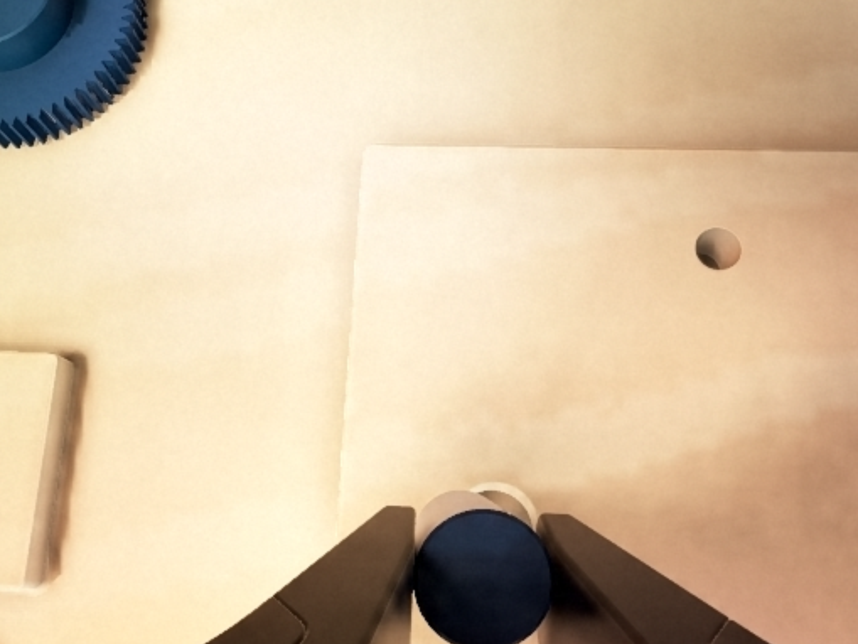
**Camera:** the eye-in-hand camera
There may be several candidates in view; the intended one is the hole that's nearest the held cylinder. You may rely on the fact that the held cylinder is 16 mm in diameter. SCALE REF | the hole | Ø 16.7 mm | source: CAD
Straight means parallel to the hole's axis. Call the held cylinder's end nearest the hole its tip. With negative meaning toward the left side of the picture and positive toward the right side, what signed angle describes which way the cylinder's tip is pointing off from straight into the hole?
-3°

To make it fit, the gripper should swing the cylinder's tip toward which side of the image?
Right

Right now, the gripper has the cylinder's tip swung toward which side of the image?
Left

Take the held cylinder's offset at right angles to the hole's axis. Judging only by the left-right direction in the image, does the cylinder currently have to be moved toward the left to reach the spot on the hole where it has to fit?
No

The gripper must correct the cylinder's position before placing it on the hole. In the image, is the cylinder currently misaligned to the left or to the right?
To the left

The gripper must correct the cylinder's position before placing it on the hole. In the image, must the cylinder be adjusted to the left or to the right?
To the right

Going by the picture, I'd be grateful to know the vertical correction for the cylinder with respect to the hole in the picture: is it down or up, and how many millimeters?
Up, 3 mm

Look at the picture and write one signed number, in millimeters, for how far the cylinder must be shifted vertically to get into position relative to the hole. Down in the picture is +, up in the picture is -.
-3 mm

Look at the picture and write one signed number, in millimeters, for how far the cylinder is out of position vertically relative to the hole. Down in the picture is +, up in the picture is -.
+3 mm

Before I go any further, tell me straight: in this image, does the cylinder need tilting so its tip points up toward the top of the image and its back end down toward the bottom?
No

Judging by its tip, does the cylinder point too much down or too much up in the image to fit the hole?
up

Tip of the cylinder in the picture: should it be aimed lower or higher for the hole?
lower
